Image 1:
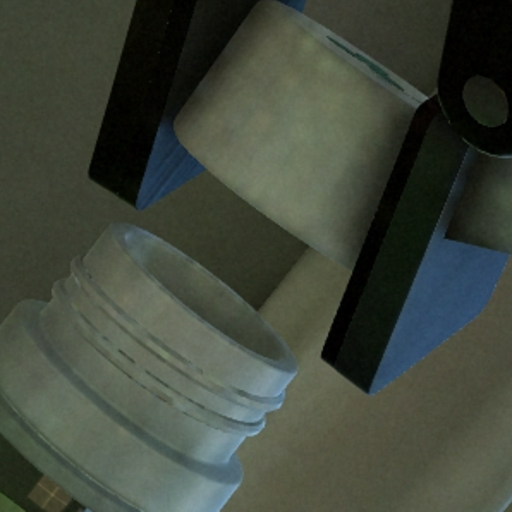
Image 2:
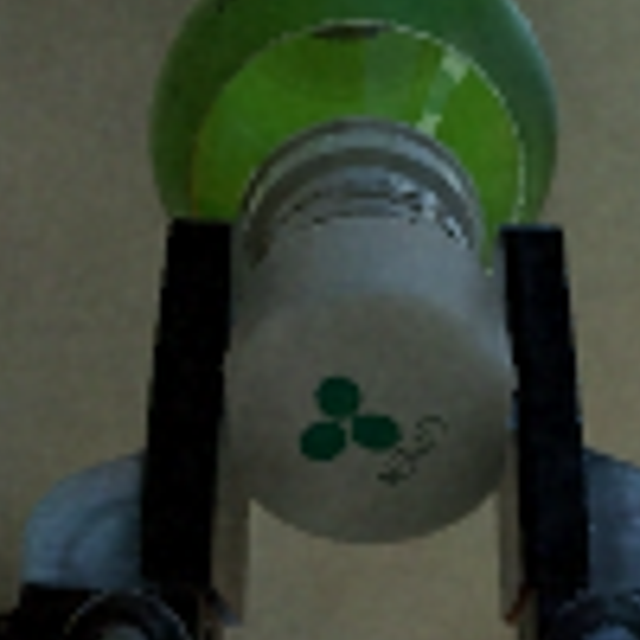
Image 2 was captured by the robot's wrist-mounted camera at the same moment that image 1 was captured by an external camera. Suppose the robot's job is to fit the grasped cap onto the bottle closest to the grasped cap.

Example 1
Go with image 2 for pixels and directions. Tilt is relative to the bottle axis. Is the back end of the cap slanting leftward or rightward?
It slants leftward.
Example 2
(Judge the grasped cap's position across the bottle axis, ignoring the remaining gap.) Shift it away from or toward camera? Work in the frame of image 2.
Away
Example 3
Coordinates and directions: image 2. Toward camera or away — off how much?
2.2 mm toward the camera.
